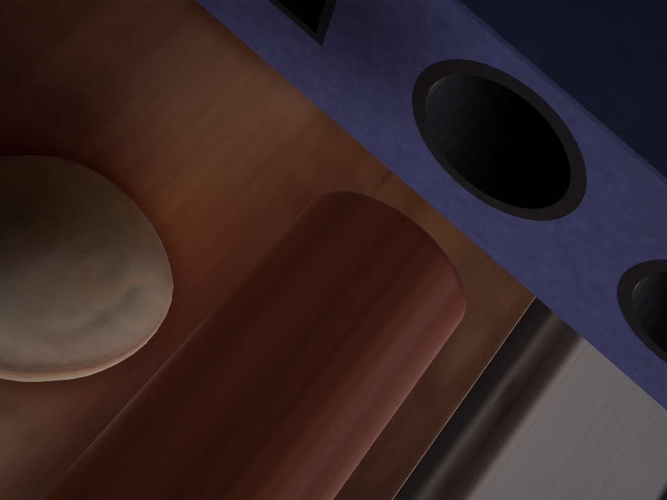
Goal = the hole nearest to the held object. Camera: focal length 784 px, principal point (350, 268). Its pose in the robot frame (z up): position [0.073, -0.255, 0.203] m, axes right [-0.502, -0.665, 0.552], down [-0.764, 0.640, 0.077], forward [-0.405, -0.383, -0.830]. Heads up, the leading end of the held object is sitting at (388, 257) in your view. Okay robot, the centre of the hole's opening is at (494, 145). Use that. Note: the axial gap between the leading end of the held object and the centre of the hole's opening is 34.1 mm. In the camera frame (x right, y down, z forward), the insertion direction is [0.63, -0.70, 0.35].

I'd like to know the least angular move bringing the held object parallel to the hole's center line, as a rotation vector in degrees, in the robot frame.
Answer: [-5, 0, 0]
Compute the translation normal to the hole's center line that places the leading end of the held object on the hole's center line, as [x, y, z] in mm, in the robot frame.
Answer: [-4.0, -0.3, -5.2]
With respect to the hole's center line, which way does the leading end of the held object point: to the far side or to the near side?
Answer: Far side
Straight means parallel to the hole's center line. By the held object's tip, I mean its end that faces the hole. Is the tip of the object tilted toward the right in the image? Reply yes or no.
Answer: no
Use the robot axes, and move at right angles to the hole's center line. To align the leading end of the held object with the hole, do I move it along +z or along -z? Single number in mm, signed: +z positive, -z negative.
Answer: -5
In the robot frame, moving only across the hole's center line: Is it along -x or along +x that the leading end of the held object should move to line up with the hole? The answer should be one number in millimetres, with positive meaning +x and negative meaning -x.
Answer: -4
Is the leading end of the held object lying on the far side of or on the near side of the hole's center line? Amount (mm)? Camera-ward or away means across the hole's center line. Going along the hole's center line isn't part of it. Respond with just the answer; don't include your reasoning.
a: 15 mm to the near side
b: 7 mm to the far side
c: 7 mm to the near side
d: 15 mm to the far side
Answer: c
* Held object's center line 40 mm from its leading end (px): (232, 451)
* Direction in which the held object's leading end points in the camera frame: [0.58, -0.70, 0.43]
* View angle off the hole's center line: 56 degrees
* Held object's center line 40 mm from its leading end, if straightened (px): (222, 446)
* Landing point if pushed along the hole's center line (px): (504, 126)
